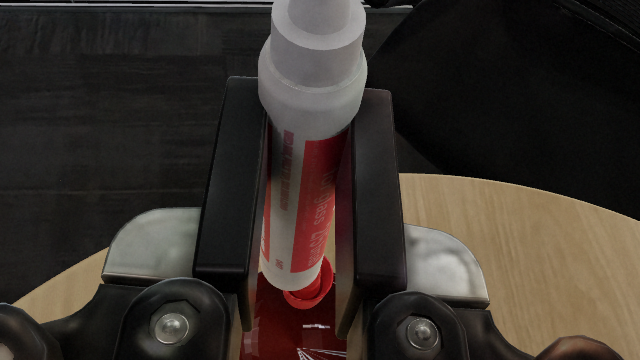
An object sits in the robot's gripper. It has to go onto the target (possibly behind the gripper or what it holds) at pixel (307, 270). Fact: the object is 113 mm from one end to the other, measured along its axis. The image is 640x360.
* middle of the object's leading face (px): [290, 262]
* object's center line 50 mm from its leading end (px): [299, 185]
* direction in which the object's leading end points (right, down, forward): [-0.09, 0.47, 0.88]
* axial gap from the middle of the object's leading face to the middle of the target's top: 15.5 mm
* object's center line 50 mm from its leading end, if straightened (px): [296, 195]
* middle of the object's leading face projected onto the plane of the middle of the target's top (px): [289, 276]

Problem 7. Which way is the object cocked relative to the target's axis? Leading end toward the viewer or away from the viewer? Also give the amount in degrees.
toward, 3 degrees

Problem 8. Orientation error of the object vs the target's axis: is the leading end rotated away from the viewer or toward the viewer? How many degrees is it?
toward, 3 degrees

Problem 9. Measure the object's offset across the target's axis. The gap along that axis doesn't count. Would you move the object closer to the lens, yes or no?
No

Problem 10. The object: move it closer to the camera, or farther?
Farther
